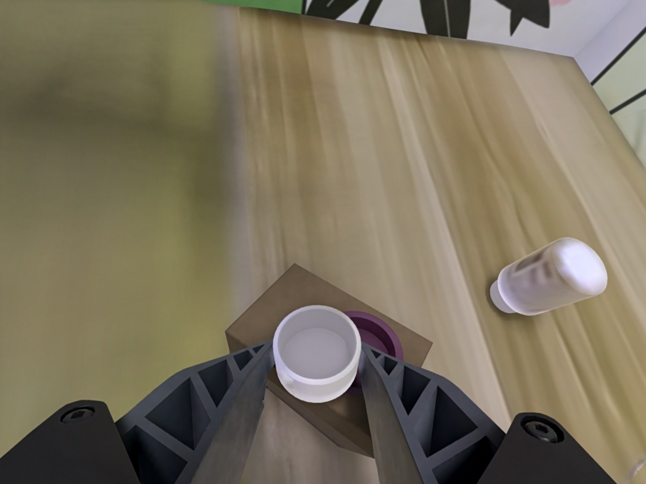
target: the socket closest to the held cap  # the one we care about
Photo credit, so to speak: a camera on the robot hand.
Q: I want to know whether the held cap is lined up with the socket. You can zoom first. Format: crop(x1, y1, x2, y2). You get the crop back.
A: crop(160, 224, 420, 484)
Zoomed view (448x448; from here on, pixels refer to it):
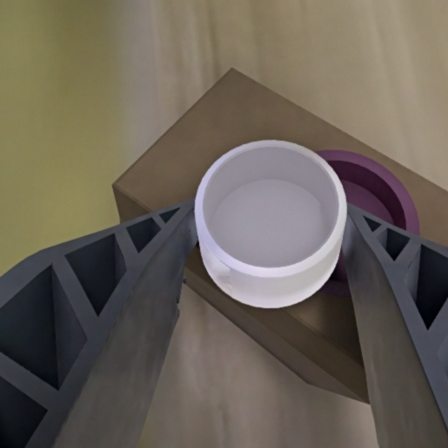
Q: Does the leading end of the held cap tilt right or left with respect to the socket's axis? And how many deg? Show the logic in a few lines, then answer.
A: Leading end at (270, 238)
10 mm back along its center line: (270, 212)
If it were straight, that would be at (273, 213)
The difference has a component of 3.1 px left
At about 5.4 px/mm, that's 3.1 / 5.4 = 0.6 mm
Its tail end leans asin(0.6 / 10) = 3° that way, so its leading end points right
Answer: Right, 3°
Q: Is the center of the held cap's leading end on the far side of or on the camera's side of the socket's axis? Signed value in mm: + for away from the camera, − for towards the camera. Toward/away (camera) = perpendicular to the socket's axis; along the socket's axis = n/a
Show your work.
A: Leading end at (270, 238), socket at (341, 216)
Gap along the axis ≈ 12.1 mm
Pushed straight in, it lands at (266, 264)
Its miss has a component of 65.6 px towards the camera
Scale that way ≈ 4.3 px/mm
Offset = 65.6 / 4.3 = 15.3 mm
Answer: -15.3
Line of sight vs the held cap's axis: 26°
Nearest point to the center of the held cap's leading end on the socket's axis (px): (349, 188)
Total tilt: 3°
